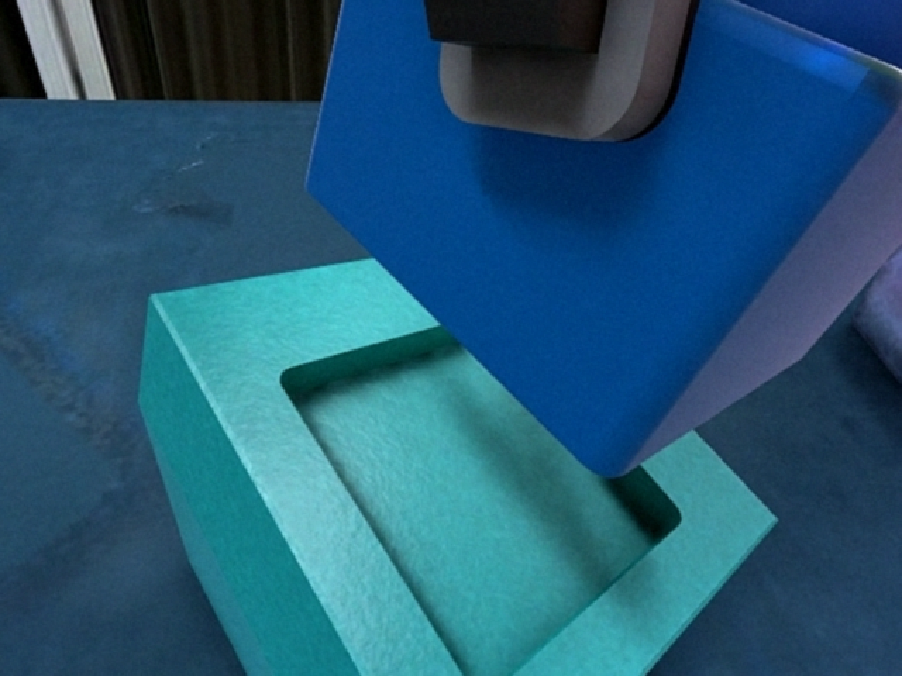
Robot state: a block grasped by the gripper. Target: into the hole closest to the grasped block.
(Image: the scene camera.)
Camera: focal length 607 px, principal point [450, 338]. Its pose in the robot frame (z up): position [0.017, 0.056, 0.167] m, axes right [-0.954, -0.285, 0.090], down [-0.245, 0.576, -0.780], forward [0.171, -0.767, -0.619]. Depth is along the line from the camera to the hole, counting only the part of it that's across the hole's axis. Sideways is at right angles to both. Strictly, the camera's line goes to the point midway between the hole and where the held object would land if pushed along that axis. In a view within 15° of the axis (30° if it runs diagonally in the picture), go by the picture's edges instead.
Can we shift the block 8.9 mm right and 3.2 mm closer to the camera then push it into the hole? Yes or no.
No. Swing the block's rear end 7 degrees right and 4 degrees closer to the camera, pivoting on its leading end. Then make that move, and guide it straight in.

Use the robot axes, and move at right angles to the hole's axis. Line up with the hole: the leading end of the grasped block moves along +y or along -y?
+y

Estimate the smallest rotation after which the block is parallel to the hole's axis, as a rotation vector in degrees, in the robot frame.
[-5, -6, -2]

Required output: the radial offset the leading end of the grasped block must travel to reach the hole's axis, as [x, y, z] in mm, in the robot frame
[-7.5, 5.0, -2.6]

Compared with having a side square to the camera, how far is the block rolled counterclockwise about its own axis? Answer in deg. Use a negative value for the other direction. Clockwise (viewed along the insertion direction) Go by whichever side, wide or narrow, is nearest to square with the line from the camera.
-28

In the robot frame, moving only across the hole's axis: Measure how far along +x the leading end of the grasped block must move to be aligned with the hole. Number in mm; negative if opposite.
-7.5

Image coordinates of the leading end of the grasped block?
[566, 274]

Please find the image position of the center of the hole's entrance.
[495, 450]

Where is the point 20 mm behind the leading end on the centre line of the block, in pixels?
[624, 162]

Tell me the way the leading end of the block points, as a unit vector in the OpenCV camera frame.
[-0.32, 0.76, 0.56]

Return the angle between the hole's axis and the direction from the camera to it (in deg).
44

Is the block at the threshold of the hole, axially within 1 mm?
no

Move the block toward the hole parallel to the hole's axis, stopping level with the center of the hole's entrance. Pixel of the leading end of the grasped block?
[467, 414]

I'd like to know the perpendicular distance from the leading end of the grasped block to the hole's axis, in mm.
9.4
